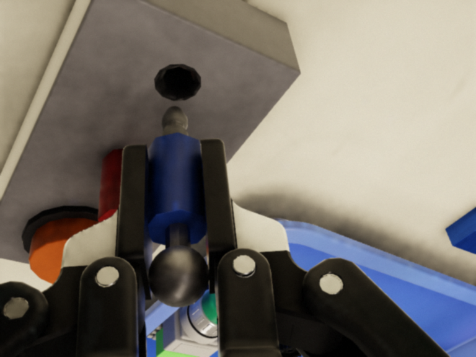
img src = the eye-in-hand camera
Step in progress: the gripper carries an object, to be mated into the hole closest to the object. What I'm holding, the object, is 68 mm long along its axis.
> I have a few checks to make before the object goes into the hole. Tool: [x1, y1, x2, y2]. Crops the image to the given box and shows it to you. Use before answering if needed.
[100, 20, 250, 170]
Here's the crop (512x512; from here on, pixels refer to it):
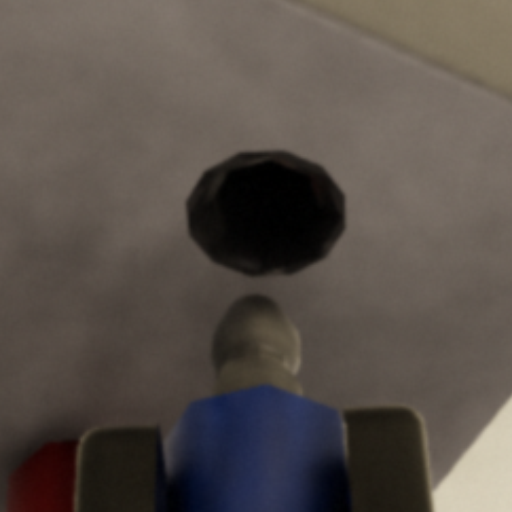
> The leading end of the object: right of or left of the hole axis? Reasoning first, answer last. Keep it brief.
Leading end at [254, 313], hole at [266, 215]
Gap along the axis ≈ 11.2 mm
Pushed straight in, it lands at [251, 235]
Its miss has a component of 16.3 px left
Scale that way ≈ 10.48 px/mm
Offset = 16.3 / 10.48 = 1.6 mm
=> Left
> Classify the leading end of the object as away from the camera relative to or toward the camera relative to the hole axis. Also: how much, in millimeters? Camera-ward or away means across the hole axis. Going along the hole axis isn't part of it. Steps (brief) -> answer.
Leading end at [254, 313], hole at [266, 215]
Gap along the axis ≈ 11.2 mm
Pushed straight in, it lands at [251, 235]
Its miss has a component of 19.5 px away from the camera
Scale that way ≈ 8.21 px/mm
Offset = 19.5 / 8.21 = 2.4 mm
=> Away, 2.4 mm
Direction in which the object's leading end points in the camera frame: [-0.09, -0.75, 0.65]
